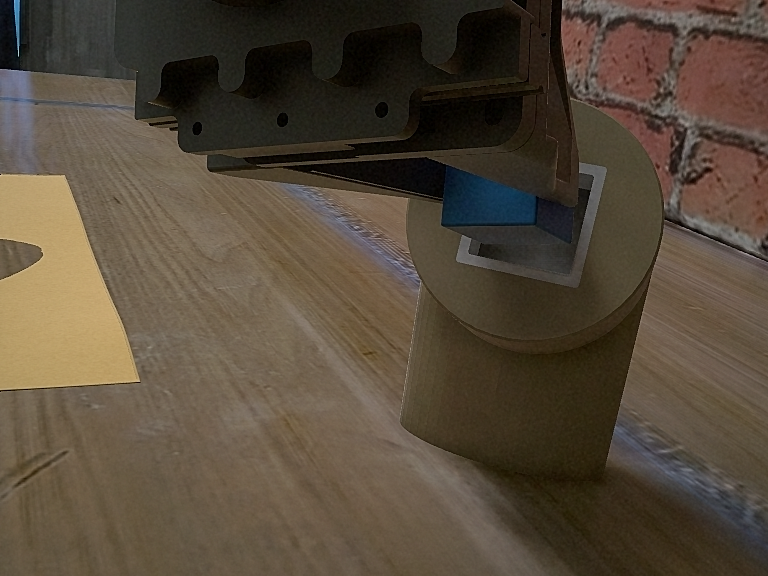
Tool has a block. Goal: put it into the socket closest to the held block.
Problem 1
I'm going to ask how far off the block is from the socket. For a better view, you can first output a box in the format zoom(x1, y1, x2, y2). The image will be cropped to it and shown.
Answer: zoom(430, 80, 660, 310)
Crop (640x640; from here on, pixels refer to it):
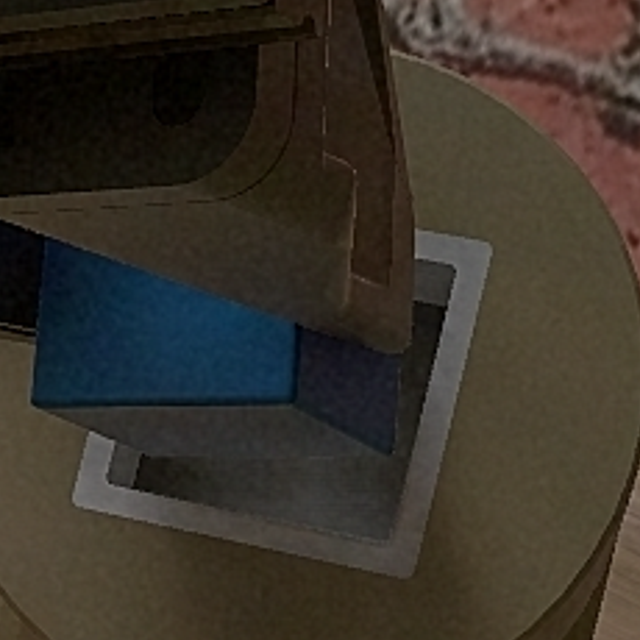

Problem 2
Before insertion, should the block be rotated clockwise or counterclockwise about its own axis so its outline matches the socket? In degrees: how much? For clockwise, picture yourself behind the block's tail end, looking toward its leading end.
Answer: 8.6° clockwise

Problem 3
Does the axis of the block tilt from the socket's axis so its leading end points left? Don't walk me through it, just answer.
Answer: No

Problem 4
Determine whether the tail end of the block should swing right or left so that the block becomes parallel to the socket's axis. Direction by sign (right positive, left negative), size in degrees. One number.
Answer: 17.5

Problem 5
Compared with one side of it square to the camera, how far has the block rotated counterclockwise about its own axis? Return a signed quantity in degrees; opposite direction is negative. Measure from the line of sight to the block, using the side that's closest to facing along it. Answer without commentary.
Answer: 29.5

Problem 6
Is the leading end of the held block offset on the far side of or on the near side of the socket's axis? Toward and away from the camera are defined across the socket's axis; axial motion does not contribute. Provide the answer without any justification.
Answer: Far side

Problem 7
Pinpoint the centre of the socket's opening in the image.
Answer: (279, 375)

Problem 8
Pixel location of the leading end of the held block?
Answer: (279, 328)

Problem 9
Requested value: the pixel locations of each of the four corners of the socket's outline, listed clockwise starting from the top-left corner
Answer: (174, 213), (458, 265), (389, 545), (104, 483)

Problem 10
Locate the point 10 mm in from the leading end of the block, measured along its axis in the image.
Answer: (237, 303)

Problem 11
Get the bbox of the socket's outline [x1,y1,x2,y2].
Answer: [104, 213, 458, 545]

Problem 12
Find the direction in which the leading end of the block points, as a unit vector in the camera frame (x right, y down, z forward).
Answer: [0.53, 0.14, 0.84]

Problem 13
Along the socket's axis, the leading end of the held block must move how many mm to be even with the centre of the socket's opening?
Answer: 4.6 mm

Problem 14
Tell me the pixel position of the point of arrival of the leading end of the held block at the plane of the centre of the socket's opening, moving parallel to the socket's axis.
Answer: (282, 340)
